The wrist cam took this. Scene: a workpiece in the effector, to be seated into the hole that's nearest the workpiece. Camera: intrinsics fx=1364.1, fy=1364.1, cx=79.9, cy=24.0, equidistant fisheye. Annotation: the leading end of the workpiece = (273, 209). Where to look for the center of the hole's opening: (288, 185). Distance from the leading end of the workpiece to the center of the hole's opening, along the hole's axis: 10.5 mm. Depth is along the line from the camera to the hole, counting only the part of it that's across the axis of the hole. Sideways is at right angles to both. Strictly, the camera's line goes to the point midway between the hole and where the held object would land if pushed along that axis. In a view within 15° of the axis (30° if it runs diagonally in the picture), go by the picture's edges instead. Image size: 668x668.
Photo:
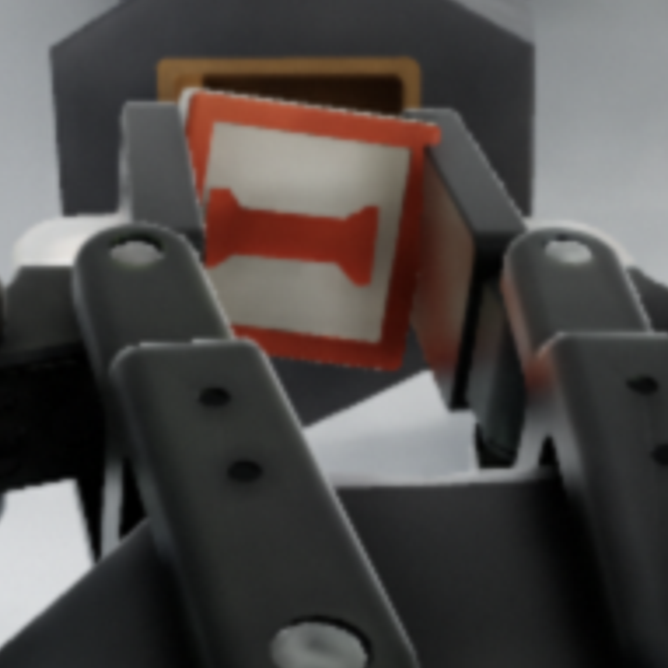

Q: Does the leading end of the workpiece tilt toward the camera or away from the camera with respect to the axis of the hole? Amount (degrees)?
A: Away, 19.9 deg
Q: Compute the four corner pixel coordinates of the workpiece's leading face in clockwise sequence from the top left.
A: (179, 86), (396, 117), (363, 328), (147, 299)
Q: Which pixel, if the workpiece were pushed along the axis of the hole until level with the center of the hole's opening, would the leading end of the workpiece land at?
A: (285, 185)
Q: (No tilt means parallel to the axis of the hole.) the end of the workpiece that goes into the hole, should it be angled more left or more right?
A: right
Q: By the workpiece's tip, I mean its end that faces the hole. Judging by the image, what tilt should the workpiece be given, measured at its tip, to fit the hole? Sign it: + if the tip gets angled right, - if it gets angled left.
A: 7.2°
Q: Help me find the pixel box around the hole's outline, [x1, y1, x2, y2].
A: [170, 74, 404, 294]
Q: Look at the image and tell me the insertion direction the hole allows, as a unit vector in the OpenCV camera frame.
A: [0.30, -0.19, 0.93]
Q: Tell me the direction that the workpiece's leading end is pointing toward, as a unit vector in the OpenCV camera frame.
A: [0.04, 0.06, 1.00]
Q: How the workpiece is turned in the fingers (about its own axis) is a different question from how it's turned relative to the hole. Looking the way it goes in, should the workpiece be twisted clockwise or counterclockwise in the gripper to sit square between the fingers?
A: It should be twisted counterclockwise in the gripper.
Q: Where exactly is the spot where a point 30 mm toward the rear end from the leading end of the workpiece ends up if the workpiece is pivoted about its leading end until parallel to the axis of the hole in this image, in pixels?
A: (228, 290)
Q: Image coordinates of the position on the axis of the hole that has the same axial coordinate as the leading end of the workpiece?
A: (276, 208)
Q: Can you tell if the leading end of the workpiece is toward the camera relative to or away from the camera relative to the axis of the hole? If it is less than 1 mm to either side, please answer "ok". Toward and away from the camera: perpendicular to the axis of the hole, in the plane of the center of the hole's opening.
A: ok
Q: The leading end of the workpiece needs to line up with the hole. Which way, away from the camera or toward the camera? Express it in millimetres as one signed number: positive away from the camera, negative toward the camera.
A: -0.3
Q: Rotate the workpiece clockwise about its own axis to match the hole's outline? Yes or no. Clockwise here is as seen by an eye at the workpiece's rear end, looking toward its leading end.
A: No
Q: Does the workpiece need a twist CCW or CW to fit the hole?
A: It needs a 9.9° twist CCW.
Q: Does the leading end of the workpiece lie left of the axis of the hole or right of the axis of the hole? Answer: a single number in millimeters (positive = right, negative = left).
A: -0.4
